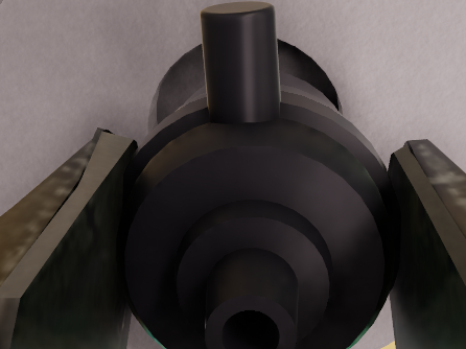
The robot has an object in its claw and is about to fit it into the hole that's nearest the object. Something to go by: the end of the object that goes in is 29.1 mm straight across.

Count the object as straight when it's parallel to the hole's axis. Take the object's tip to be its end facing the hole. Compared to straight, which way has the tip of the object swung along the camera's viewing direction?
Toward the camera
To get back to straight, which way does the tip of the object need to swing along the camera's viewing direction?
Away from the camera
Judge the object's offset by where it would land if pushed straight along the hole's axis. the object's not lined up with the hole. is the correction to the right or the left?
to the left
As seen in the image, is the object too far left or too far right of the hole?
Too far right
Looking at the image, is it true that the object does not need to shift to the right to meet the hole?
Yes
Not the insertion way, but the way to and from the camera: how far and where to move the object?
4 mm closer to the camera
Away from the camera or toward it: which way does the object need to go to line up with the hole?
toward
